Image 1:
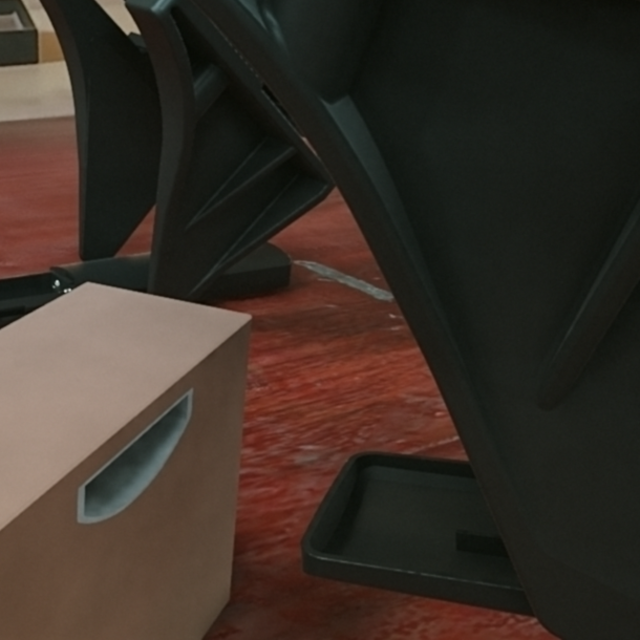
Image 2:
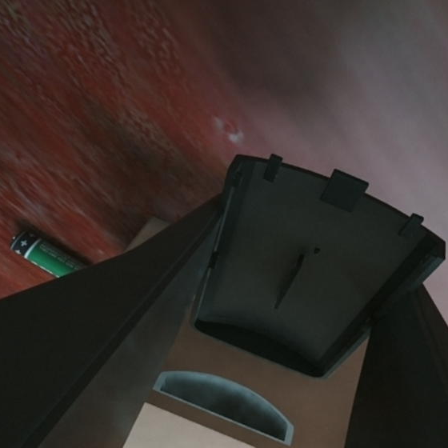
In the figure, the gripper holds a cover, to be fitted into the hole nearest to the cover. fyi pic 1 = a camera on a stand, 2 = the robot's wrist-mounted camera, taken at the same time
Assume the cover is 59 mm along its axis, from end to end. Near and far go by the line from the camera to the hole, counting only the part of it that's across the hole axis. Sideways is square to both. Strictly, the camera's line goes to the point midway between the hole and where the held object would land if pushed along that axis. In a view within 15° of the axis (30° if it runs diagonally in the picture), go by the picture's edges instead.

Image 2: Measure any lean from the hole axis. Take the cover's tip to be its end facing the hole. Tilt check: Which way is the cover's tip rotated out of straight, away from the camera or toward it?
The tip is rotated 7° away from the camera.
